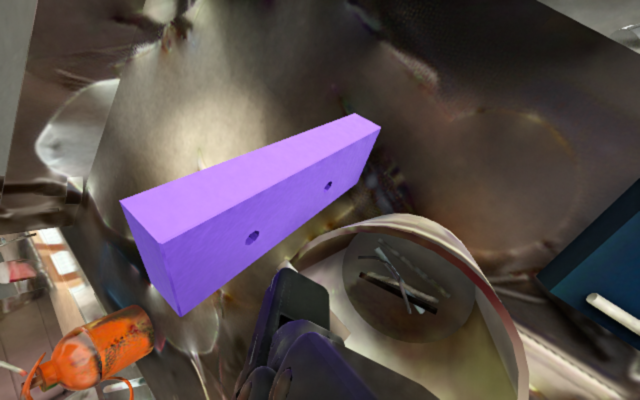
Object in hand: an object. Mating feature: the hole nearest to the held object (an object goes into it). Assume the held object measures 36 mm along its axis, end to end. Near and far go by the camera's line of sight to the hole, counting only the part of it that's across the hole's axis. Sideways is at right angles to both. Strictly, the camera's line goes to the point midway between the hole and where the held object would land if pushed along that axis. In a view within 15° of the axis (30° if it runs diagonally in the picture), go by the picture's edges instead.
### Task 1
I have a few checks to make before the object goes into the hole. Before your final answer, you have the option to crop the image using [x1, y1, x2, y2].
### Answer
[220, 200, 320, 300]
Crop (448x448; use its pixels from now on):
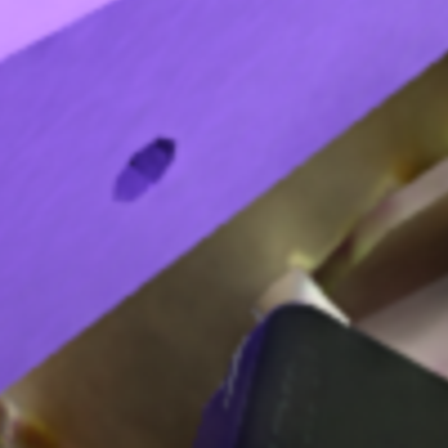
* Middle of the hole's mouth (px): (145, 170)
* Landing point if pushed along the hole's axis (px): (148, 178)
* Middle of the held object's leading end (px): (276, 290)
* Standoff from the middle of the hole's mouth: 16.9 mm
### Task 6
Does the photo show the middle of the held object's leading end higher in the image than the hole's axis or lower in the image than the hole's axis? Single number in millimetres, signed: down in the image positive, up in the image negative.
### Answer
0.3
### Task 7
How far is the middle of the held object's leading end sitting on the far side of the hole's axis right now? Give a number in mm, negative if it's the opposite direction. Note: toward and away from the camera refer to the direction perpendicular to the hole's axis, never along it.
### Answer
1.8
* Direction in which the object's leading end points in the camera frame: [-0.69, -0.67, 0.29]
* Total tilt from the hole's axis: 8°
